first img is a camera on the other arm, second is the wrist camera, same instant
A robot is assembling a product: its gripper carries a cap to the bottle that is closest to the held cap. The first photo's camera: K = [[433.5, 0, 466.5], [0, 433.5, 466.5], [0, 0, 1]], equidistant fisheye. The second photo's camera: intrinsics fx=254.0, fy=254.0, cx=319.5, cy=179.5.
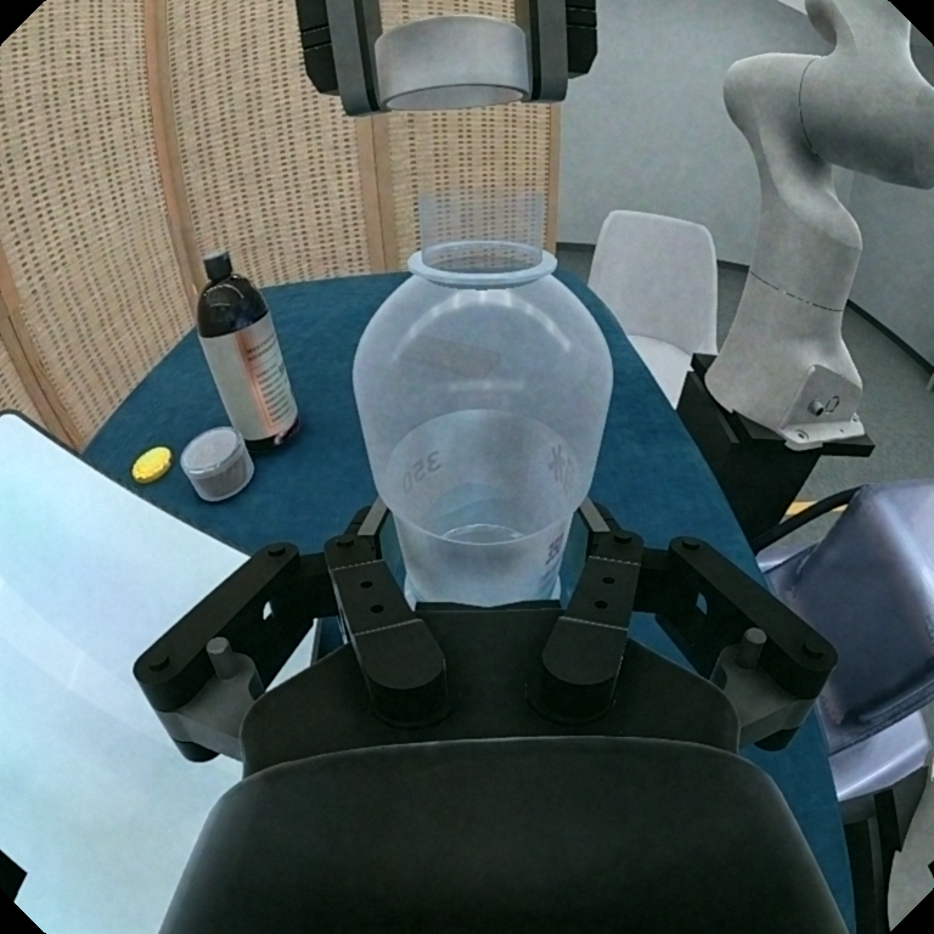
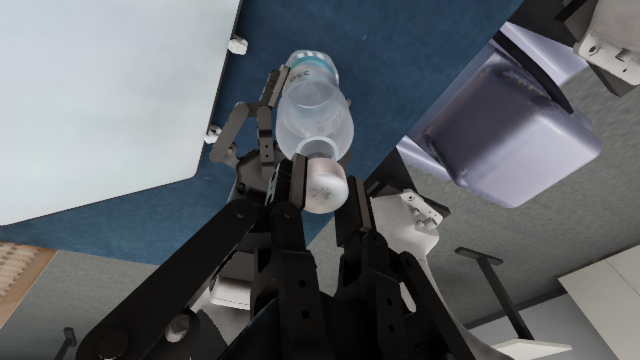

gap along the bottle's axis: 34.3 mm
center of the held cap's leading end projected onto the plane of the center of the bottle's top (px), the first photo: (459, 248)
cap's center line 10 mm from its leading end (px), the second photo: (321, 189)
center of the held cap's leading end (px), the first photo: (454, 99)

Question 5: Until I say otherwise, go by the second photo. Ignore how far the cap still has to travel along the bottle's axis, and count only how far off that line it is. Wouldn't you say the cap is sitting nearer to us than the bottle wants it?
Yes

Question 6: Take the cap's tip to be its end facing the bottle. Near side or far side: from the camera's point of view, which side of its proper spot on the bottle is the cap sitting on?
Near side
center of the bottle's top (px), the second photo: (317, 154)

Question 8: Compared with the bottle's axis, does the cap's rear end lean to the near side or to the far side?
near side

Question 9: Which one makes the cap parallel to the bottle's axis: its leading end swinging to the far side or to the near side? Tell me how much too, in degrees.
5° to the near side
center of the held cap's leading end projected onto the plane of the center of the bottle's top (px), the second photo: (316, 144)
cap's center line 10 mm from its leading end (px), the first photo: (451, 56)
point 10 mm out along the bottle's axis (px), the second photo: (318, 163)
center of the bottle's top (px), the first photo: (481, 256)
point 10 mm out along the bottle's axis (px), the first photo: (481, 210)
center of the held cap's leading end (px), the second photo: (319, 178)
